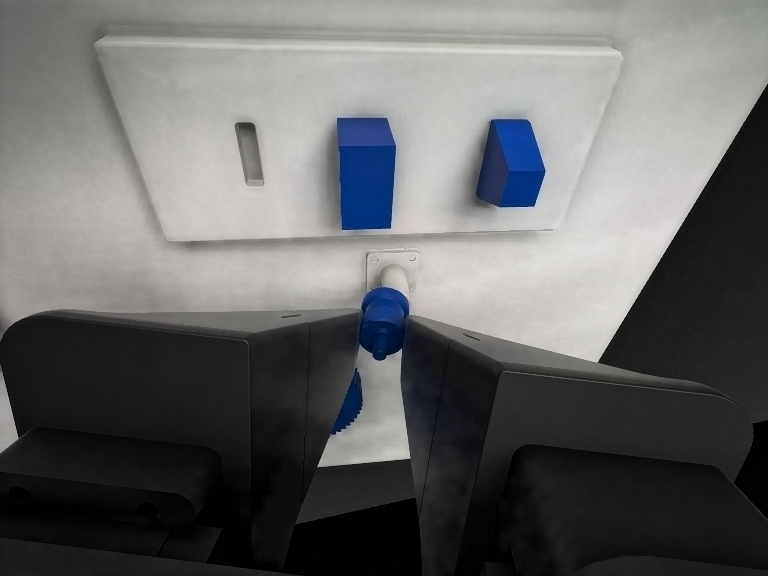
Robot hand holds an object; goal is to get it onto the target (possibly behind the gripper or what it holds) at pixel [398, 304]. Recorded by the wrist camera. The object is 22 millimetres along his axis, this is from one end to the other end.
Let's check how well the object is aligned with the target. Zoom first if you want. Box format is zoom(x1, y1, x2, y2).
zoom(320, 260, 470, 410)
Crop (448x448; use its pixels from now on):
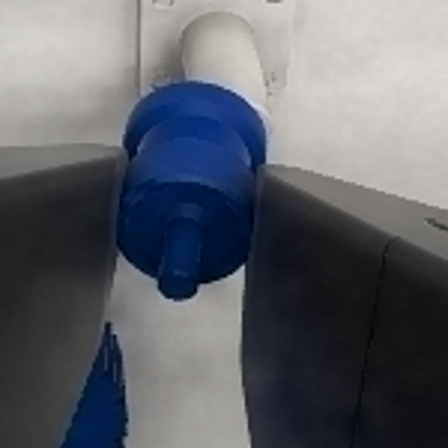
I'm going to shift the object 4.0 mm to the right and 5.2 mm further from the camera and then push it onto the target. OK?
No. Tilt the object's rear end 10° to the right and 10° further from the camera, pivoting on its leading end. Then make that move, and guide it straight on.
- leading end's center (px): (196, 138)
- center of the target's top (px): (235, 131)
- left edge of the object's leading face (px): (126, 144)
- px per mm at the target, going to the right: 9.5
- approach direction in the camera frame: [-0.11, -0.67, 0.74]
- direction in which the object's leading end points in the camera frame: [0.08, -0.56, 0.83]
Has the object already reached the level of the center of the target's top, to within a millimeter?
no
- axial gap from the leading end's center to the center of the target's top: 5.0 mm
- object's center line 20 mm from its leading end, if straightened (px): (222, 297)
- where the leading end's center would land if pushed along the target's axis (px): (190, 103)
